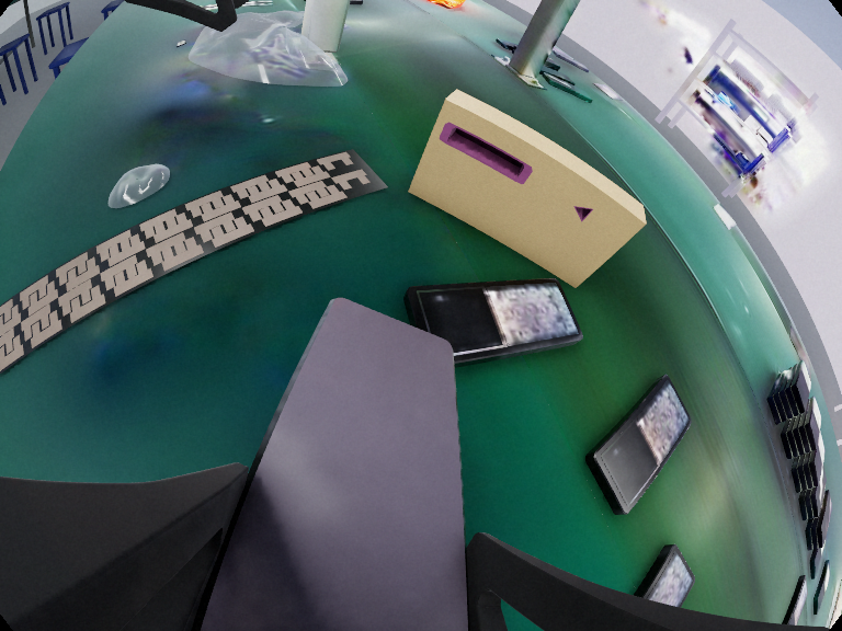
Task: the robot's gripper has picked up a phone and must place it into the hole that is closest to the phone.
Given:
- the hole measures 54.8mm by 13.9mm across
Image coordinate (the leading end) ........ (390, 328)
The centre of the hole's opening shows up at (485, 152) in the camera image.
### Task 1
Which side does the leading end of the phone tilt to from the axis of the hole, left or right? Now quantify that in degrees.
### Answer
left, 9.3°
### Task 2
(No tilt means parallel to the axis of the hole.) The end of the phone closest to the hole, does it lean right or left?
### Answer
It leans left.
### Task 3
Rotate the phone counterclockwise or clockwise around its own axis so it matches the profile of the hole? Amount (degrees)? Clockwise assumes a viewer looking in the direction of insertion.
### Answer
counterclockwise, 1.2°
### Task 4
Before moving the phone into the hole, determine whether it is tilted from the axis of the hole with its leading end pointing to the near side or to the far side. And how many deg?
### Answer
far side, 29.4°
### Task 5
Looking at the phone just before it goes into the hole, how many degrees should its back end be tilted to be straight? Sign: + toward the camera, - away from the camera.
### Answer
-29.4°
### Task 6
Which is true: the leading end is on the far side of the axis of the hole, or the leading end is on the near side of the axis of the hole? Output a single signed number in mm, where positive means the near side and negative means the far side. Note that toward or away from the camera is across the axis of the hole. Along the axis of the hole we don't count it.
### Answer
-7
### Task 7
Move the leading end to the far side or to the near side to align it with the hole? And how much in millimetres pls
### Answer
near side, 7 mm
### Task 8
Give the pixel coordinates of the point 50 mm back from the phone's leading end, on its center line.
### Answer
(374, 417)
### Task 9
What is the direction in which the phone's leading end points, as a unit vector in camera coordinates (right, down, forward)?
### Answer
[0.03, -0.50, 0.87]
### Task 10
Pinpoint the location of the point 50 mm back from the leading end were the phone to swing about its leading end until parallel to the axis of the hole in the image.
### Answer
(332, 437)
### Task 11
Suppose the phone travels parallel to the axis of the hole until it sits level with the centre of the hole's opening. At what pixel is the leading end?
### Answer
(482, 161)
